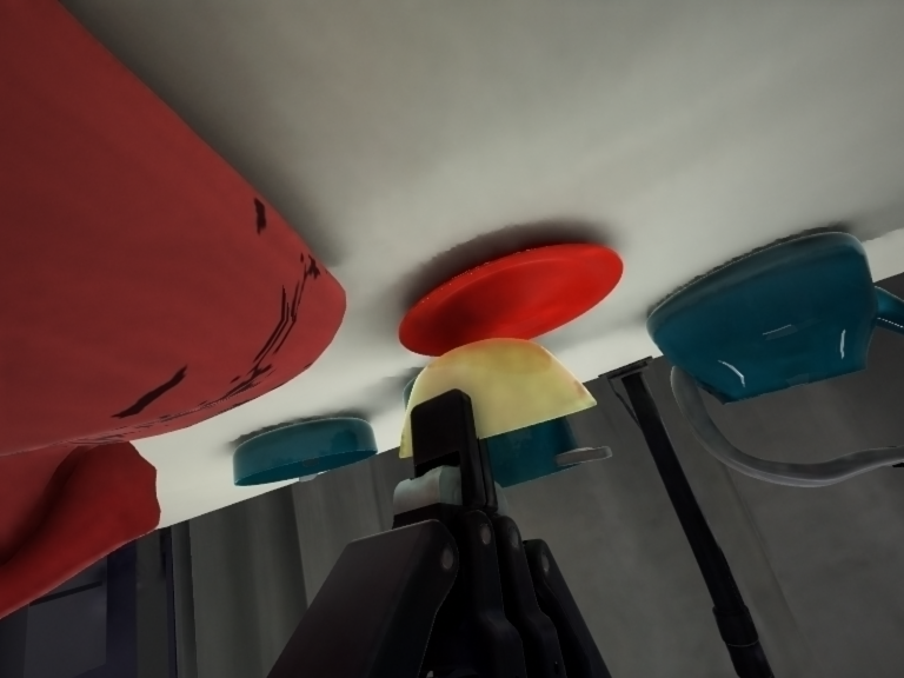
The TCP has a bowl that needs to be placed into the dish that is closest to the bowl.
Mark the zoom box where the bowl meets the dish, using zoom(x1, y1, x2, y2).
zoom(320, 120, 760, 560)
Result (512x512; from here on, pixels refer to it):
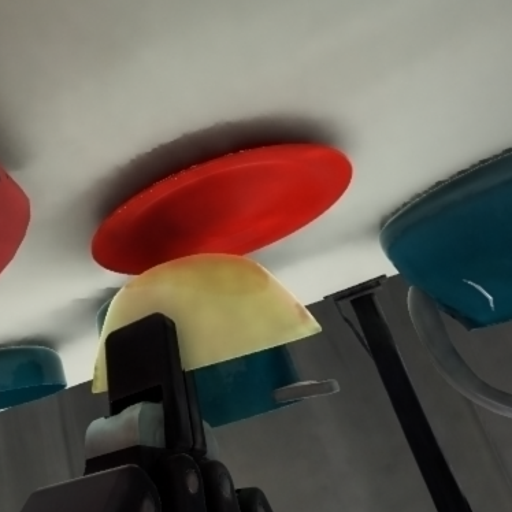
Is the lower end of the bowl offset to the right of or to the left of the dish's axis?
Left
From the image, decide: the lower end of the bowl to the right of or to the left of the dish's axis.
Left
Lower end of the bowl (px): (177, 266)
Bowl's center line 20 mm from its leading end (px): (192, 318)
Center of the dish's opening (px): (217, 224)
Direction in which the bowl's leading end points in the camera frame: [-0.26, -0.94, 0.22]
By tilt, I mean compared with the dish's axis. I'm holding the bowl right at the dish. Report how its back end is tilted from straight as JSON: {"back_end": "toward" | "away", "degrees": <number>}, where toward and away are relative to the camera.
{"back_end": "away", "degrees": 6}
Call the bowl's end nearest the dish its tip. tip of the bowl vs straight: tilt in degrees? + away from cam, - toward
-6°
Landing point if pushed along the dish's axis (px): (169, 238)
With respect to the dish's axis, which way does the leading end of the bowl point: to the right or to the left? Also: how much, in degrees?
1 degree right
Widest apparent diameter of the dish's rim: 235 px
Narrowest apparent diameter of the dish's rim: 82 px
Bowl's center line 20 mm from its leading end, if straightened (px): (193, 317)
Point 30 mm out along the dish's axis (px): (243, 299)
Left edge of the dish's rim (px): (110, 259)
